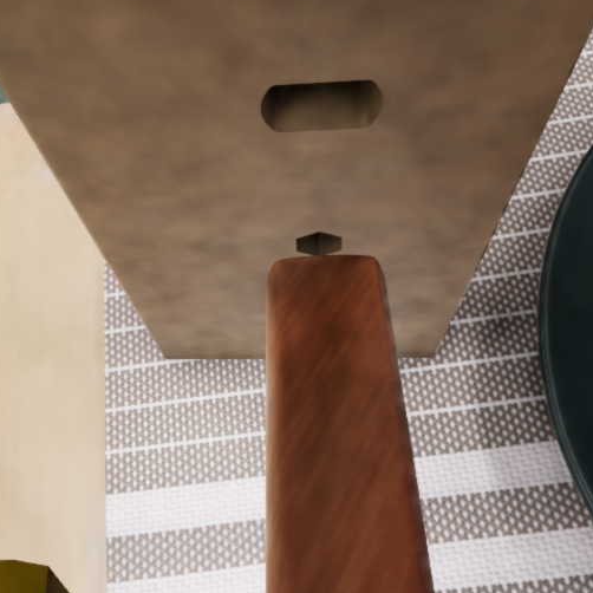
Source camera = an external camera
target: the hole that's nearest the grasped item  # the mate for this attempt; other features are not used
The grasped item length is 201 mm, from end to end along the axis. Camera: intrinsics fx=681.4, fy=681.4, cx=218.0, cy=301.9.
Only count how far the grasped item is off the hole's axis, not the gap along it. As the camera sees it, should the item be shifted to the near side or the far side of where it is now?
the near side

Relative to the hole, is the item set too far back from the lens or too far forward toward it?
Too far back from the lens, 9 mm.

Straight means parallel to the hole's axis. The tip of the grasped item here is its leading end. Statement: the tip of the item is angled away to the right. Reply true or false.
false

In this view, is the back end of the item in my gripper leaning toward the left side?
No

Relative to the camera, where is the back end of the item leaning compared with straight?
Toward the camera

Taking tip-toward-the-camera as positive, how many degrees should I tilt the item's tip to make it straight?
27 degrees
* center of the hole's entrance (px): (321, 107)
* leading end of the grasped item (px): (324, 274)
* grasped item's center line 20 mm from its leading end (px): (331, 372)
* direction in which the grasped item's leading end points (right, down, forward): [0.07, -0.63, 0.77]
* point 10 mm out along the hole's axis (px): (322, 164)
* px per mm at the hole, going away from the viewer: 4.5
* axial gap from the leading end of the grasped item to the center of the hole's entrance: 23 mm
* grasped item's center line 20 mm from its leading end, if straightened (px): (327, 410)
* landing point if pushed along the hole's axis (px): (320, 144)
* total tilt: 27°
